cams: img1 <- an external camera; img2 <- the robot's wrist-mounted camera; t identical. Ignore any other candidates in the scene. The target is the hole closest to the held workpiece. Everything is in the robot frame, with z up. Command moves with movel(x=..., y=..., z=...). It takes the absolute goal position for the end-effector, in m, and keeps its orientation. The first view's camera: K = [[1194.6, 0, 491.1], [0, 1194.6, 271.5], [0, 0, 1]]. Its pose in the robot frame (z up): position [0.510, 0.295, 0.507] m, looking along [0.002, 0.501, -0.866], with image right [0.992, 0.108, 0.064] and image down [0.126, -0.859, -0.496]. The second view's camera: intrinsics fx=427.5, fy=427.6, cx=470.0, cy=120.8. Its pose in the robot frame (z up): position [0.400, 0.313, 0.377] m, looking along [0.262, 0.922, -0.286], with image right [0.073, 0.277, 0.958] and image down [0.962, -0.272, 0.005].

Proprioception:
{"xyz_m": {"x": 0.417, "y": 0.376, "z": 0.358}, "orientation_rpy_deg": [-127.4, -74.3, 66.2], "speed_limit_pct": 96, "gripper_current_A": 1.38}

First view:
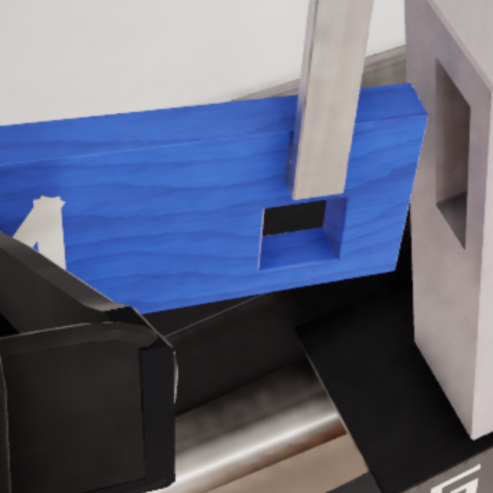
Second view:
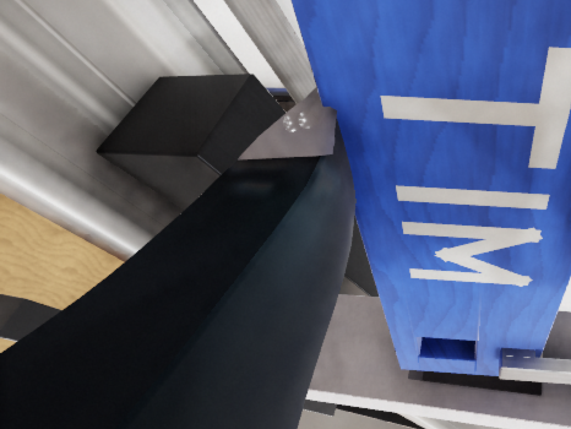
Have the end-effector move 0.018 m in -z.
movel(x=0.417, y=0.376, z=0.340)
